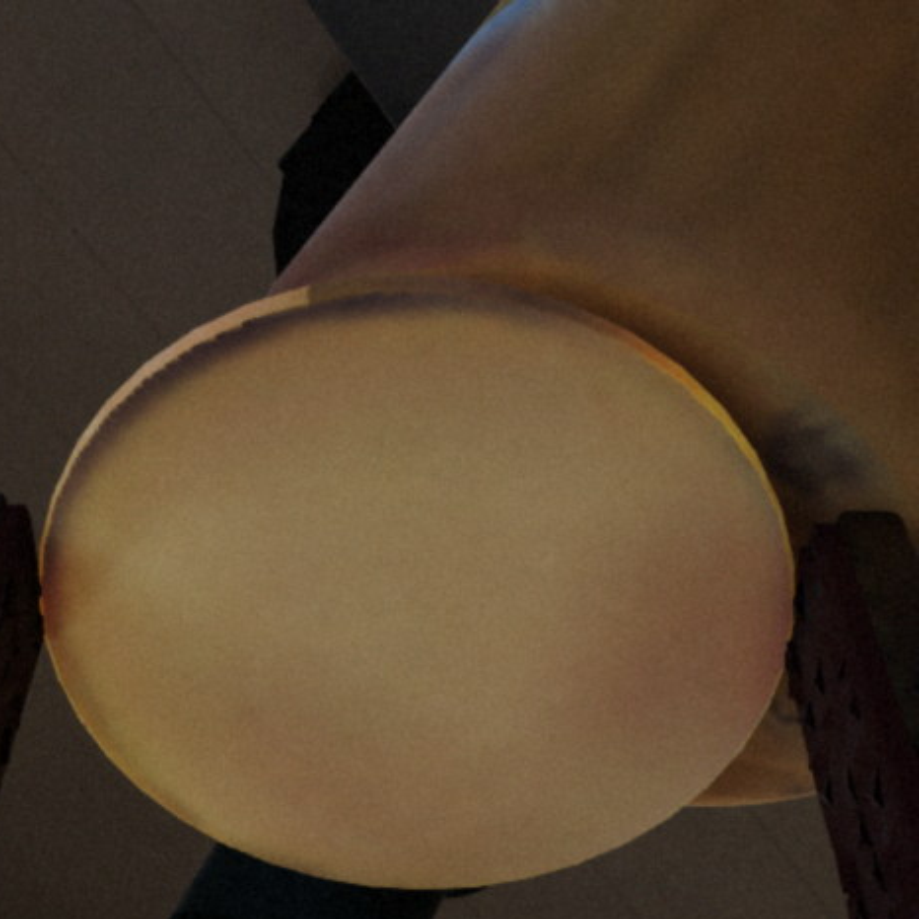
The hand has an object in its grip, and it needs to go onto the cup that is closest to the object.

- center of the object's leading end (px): [401, 609]
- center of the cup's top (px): [543, 579]
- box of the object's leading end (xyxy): [45, 273, 786, 870]
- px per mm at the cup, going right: 9.5
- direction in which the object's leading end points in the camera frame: [0.15, -0.52, 0.84]
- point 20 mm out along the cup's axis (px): [473, 715]
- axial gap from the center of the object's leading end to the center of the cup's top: 17.8 mm
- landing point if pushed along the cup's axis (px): [469, 494]
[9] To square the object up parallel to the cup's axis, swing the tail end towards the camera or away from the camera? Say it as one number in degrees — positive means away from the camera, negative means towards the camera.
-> 20
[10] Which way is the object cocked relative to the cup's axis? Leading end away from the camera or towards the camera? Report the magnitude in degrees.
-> away, 20°
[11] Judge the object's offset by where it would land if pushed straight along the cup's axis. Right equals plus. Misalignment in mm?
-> -11.1 mm
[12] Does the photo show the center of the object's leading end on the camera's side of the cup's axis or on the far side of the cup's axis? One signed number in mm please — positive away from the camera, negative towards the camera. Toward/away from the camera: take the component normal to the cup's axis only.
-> -6.7
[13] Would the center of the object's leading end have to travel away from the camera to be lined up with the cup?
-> yes
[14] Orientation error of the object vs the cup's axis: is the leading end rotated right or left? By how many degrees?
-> left, 18°
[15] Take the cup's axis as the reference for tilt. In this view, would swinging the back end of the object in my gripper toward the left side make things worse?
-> No
